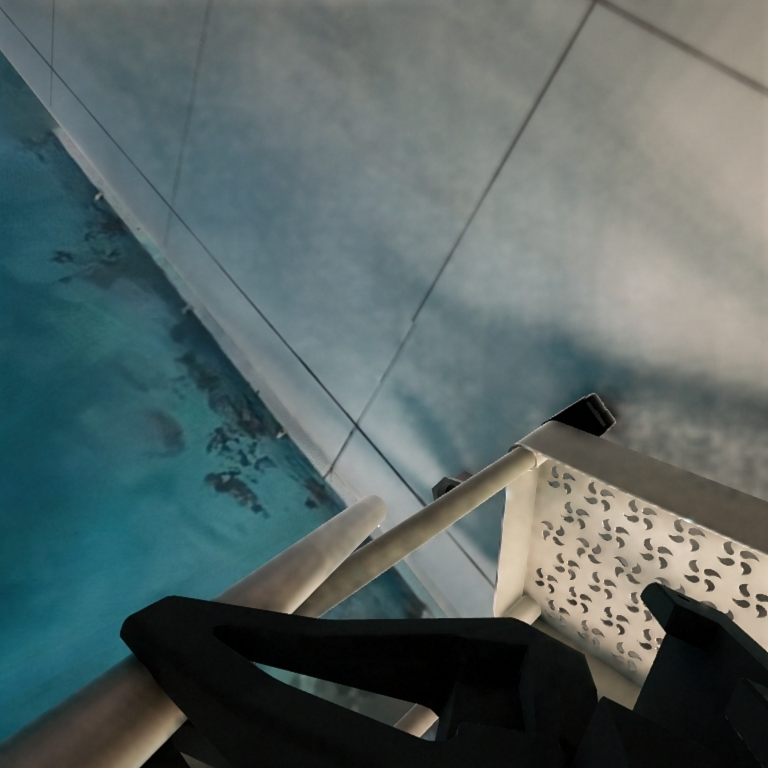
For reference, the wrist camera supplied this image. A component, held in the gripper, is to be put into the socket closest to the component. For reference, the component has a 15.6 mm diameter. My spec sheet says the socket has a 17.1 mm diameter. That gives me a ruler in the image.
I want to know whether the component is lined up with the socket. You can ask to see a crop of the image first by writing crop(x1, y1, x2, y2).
crop(330, 400, 520, 590)
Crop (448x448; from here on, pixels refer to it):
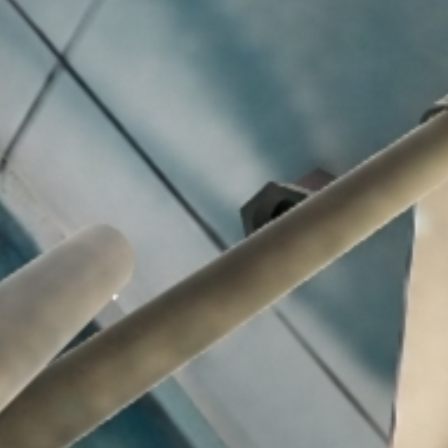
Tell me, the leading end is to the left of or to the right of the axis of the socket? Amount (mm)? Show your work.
Leading end at (99,259), socket at (277,222)
Gap along the axis ≈ 161.4 mm
Pushed straight in, it lands at (251,241)
Its miss has a component of 27.2 px left
Scale that way ≈ 2.93 px/mm
Offset = 27.2 / 2.93 = 9.3 mm
So: Left, 9.3 mm
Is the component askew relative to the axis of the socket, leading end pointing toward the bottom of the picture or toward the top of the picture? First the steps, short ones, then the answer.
Leading end at (99,259)
50 mm back along its center line: (38,309)
If it were straight, that would be at (11,269)
The difference has a component of 39.9 px toward the bottom of the picture
At about 5.73 px/mm, that's 39.9 / 5.73 = 7.0 mm
Its tail end leans asin(7.0 / 50) = 8° that way, so its leading end points toward the top of the picture
So: Up
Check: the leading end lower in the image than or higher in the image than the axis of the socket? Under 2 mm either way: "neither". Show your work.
Leading end at (99,259), socket at (277,222)
Gap along the axis ≈ 161.4 mm
Pushed straight in, it lands at (251,241)
Its miss has a component of 19.5 px toward the bottom of the picture
Scale that way ≈ 3.04 px/mm
Offset = 19.5 / 3.04 = 6.4 mm
So: Lower
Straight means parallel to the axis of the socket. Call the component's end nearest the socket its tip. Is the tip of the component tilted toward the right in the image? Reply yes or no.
no
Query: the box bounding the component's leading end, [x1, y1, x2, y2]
[64, 223, 134, 295]
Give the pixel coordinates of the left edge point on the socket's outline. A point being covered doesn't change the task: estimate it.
(252,222)
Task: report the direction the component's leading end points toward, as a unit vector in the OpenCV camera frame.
[0.20, 0.05, 0.98]
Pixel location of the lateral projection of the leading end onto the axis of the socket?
(140,229)
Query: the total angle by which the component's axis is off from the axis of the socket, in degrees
10 degrees
